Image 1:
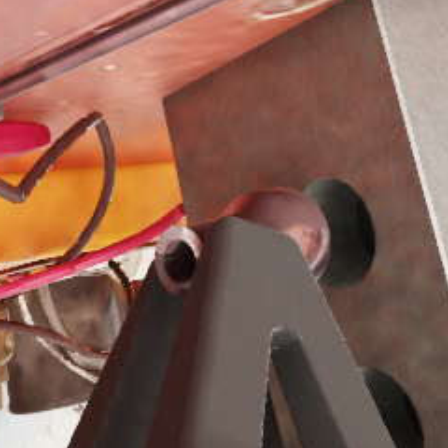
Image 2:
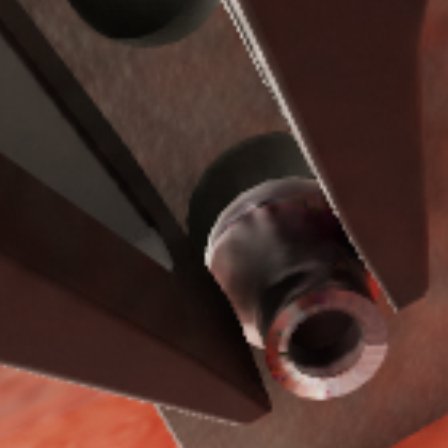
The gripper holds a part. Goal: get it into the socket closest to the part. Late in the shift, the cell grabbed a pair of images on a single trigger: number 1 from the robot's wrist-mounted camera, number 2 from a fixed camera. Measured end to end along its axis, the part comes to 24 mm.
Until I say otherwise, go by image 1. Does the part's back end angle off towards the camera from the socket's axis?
yes
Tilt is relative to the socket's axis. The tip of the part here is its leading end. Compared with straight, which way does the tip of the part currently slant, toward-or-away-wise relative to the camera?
Away from the camera
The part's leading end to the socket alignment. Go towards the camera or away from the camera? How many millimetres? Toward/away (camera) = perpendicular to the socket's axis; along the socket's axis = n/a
2 mm away
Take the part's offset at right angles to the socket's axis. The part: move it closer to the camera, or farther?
Farther
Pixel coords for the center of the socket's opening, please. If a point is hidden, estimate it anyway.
(332, 233)
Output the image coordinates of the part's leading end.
(294, 237)
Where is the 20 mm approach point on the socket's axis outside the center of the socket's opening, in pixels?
(234, 254)
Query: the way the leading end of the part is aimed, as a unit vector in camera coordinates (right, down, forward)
[0.69, 0.01, 0.72]
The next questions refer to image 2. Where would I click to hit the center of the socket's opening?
(270, 215)
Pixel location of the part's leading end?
(283, 249)
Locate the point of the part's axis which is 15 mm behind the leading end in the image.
(305, 303)
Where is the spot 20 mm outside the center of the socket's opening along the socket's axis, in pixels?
(332, 261)
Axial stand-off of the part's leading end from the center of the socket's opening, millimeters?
9 mm
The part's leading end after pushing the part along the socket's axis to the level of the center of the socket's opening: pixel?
(258, 228)
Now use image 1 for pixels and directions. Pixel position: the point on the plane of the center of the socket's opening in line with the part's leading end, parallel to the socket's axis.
(339, 228)
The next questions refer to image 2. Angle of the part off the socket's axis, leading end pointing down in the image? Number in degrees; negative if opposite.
-4
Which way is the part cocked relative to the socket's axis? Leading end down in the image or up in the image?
up
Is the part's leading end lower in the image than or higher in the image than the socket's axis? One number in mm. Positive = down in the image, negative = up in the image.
+1
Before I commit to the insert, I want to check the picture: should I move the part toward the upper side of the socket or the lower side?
Move it toward the upper side in the picture.
